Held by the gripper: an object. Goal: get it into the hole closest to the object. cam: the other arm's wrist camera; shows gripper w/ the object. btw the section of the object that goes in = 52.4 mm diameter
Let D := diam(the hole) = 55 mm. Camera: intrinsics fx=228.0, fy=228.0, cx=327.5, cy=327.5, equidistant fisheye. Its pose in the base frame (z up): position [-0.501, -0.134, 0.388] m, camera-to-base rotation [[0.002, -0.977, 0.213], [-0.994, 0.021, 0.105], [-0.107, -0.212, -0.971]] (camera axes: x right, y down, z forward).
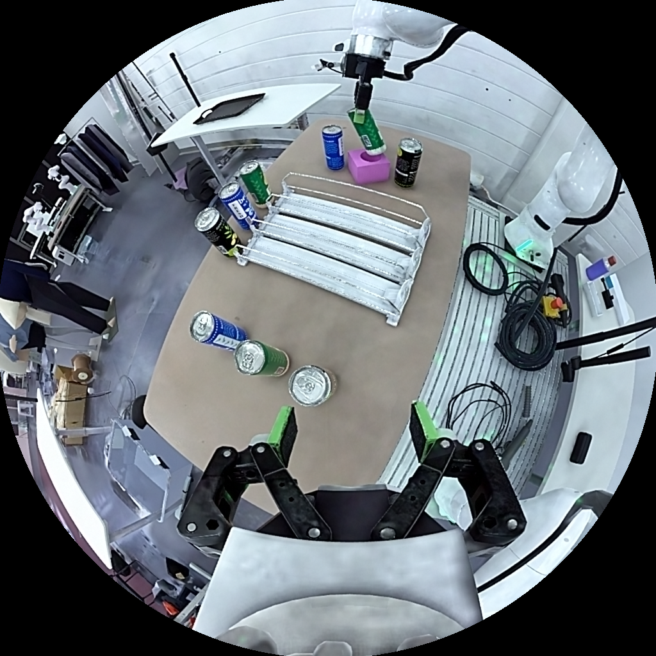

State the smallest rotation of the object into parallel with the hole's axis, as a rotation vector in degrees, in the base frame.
[22, -14, 0]
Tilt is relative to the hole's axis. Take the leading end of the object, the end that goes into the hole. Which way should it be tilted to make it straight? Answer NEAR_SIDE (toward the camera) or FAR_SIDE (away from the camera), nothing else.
FAR_SIDE
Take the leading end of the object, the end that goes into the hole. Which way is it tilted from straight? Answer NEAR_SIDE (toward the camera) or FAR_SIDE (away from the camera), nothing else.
NEAR_SIDE
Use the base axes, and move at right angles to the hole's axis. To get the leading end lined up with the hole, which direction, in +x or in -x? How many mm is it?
Hard to tell from this view: probably between 21.0 mm -x and 1.0 mm -x. I'd look again from closer, or from another side.
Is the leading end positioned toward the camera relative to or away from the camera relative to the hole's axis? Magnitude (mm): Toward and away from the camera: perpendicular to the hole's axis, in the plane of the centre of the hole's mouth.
Can't tell exactly from this view: probably between 7.0 mm toward and 14.0 mm away. A closer look or another angle would help.
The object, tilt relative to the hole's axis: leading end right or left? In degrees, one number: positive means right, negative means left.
23
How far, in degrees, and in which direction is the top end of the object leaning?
23° to the left
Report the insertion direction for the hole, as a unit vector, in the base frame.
[0.00, 0.00, -1.00]
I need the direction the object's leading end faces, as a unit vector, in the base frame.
[-0.24, -0.36, -0.90]
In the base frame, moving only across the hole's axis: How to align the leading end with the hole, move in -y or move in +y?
+y
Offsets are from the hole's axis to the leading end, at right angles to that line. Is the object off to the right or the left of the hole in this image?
The right
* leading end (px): [377, 151]
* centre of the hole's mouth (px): [370, 156]
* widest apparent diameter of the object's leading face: 18 px
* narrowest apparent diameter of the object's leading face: 6 px
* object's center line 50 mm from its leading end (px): [370, 135]
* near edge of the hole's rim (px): [370, 161]
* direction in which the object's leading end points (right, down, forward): [0.46, 0.41, 0.79]
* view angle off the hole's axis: 55°
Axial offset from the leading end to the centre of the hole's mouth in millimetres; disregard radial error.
Can't tell exactly from this far: about 0 to 37 mm. A closer look would settle it.
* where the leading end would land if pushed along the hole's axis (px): [377, 155]
